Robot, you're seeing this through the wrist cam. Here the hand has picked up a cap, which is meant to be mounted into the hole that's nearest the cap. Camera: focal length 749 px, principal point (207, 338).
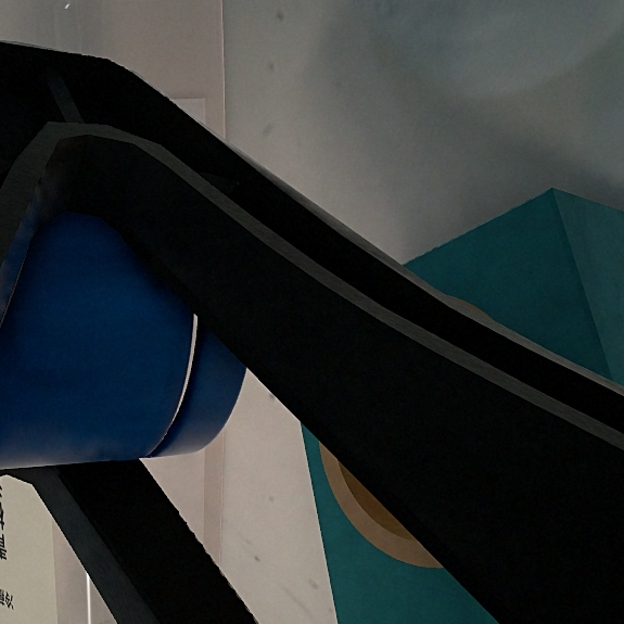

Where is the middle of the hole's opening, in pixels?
(414, 427)

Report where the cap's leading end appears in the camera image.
(176, 293)

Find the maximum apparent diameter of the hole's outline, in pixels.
228 px

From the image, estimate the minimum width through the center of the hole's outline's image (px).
184 px

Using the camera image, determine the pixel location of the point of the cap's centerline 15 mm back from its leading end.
(18, 292)

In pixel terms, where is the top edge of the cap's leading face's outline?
(172, 135)

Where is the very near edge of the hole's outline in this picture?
(518, 438)

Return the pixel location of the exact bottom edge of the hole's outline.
(411, 540)

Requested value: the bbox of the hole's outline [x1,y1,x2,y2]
[332, 315, 518, 542]

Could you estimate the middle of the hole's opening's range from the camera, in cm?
11.1 cm

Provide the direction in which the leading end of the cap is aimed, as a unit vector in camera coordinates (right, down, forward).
[0.89, -0.02, 0.45]

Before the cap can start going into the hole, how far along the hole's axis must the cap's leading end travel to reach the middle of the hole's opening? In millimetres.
47.3 mm

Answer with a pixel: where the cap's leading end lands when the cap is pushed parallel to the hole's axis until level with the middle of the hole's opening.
(471, 326)

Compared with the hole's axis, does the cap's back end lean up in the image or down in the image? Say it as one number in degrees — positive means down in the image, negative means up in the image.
+4.3

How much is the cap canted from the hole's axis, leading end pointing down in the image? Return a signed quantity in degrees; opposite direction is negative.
-4.3

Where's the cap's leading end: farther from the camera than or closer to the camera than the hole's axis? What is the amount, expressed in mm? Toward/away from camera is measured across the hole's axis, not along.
Closer, 8.7 mm

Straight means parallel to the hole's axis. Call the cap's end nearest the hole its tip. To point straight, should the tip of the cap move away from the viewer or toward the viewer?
away

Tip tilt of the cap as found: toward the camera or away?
As found, the tip is tilted 9.8° toward the camera.

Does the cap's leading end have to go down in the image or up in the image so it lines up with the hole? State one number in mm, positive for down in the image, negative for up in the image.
+14.1
